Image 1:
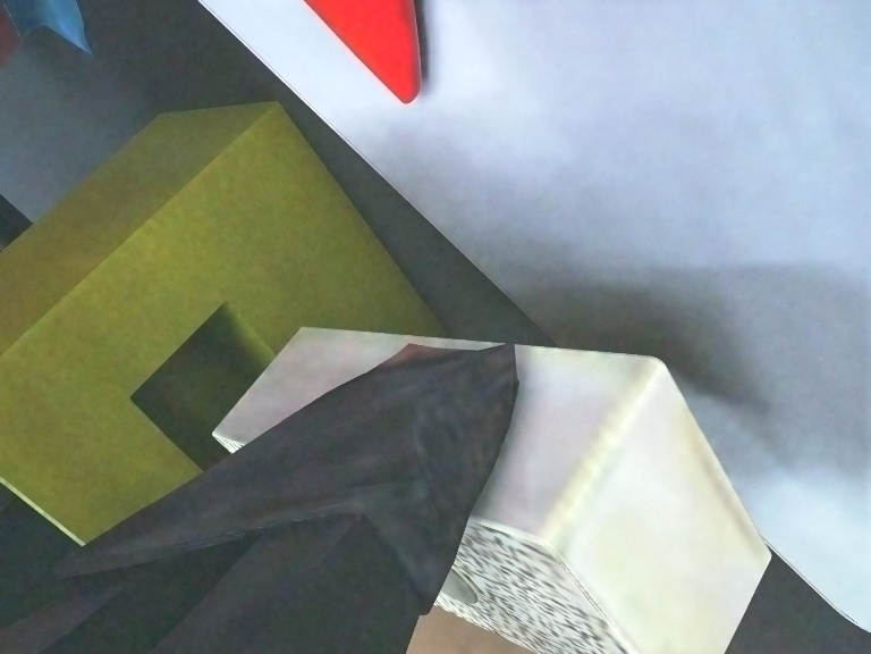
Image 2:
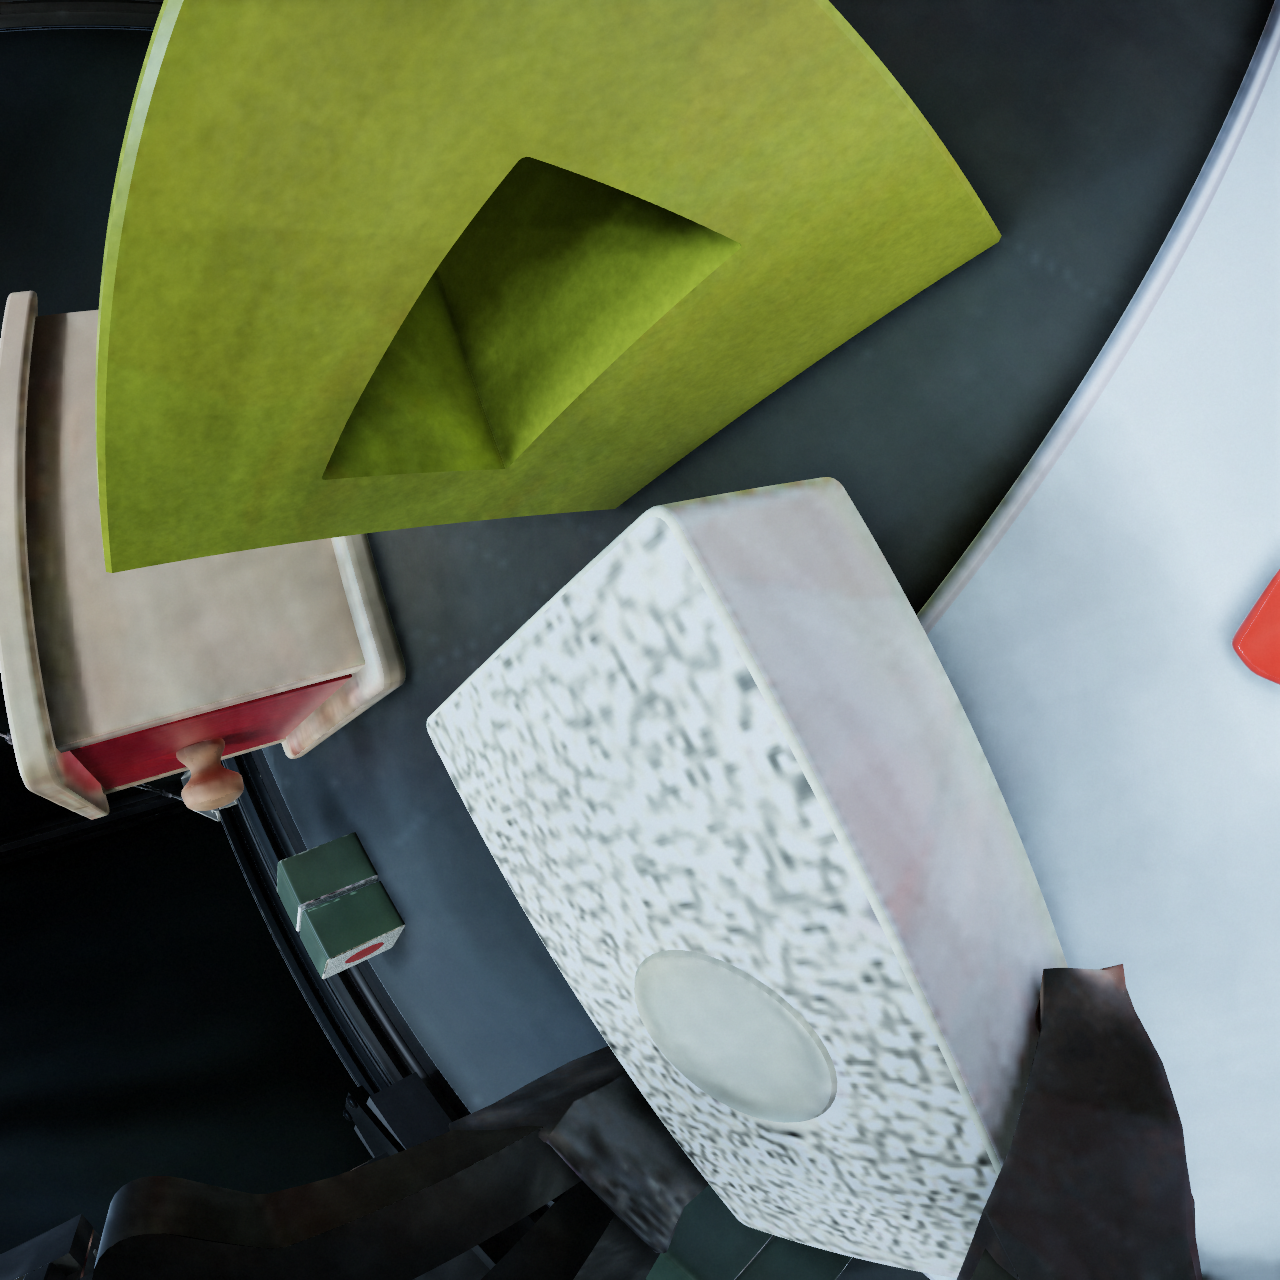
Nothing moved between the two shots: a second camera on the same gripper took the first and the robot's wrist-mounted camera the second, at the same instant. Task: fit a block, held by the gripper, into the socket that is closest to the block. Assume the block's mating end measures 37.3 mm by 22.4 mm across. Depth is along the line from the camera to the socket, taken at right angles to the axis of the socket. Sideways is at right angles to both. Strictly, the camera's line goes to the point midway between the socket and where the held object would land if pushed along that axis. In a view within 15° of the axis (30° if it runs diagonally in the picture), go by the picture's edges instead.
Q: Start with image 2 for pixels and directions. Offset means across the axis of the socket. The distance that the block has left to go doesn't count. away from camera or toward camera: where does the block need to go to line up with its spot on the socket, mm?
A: toward camera, 3.6 mm

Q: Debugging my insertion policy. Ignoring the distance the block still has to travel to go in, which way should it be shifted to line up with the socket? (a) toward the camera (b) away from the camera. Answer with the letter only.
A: a

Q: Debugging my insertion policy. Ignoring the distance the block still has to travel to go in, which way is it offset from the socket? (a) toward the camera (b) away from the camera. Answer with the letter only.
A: b

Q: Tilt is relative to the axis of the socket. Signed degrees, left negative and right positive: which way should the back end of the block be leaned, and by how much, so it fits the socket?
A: -7°

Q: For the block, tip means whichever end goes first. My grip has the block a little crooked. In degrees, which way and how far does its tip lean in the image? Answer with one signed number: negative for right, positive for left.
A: 7°
